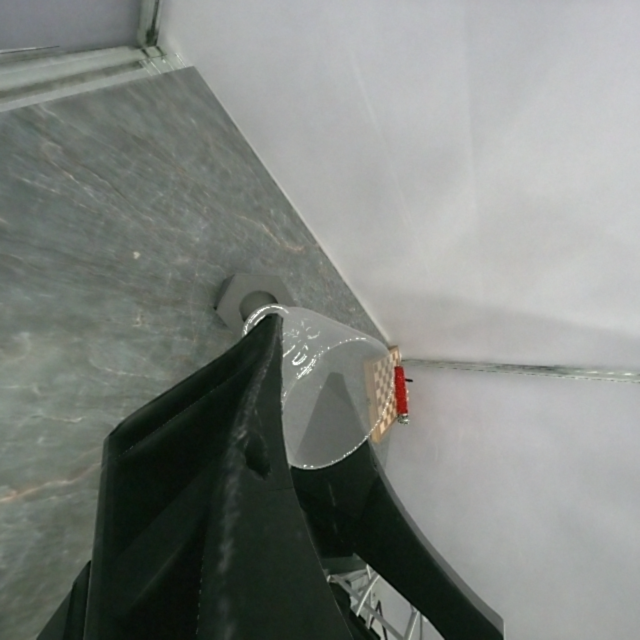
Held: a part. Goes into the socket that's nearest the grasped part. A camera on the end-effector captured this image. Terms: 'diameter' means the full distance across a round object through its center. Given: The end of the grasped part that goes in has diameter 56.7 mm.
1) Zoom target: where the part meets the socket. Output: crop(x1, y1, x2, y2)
crop(210, 250, 430, 470)
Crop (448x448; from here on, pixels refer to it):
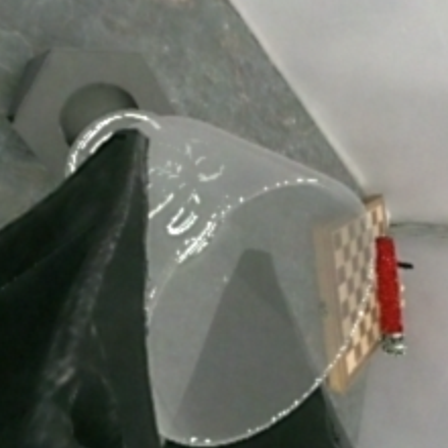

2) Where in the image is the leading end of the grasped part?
[128, 167]

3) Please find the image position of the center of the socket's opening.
[101, 121]

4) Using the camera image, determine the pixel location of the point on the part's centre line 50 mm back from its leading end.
[169, 208]

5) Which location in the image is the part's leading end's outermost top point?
[124, 109]

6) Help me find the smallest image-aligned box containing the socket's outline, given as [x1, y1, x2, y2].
[59, 82, 141, 159]

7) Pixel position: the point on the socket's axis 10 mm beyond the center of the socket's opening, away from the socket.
[103, 124]

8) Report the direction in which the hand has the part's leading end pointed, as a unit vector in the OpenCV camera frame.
[-0.50, -0.24, 0.83]

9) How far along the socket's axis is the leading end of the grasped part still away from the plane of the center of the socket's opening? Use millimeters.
Hard to tell from nearly end-on: about 96 to 128 mm. A side view would settle it.

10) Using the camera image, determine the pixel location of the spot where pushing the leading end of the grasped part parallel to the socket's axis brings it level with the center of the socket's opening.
[97, 114]

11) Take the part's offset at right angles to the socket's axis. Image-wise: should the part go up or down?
Down

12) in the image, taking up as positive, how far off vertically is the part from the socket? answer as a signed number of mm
+5.7 mm

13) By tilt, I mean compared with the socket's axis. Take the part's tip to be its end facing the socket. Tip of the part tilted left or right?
Left
